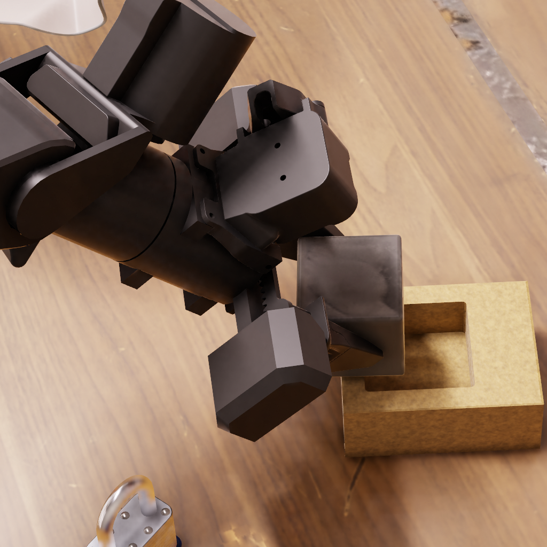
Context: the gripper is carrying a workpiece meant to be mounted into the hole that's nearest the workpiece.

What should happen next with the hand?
Swing the workpiece's top 4 degrees away from the viewer, pivoting on its leading end. Twist it 3 degrees anticlockwise, as seen from its top. Move the workpiece 33.3 mm to the right and 3.0 mm toward the viewer. Then slide it straight in.
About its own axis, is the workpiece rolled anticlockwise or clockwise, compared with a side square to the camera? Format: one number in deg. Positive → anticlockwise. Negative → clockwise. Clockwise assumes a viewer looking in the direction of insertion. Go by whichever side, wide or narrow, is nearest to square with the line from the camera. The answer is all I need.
-4
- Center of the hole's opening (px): [416, 345]
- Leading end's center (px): [353, 335]
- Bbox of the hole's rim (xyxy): [359, 301, 475, 391]
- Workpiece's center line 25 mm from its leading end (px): [351, 308]
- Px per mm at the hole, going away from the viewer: 1.5
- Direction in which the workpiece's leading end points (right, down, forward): [0.07, 0.58, 0.81]
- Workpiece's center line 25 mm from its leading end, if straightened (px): [352, 305]
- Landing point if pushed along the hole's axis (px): [353, 341]
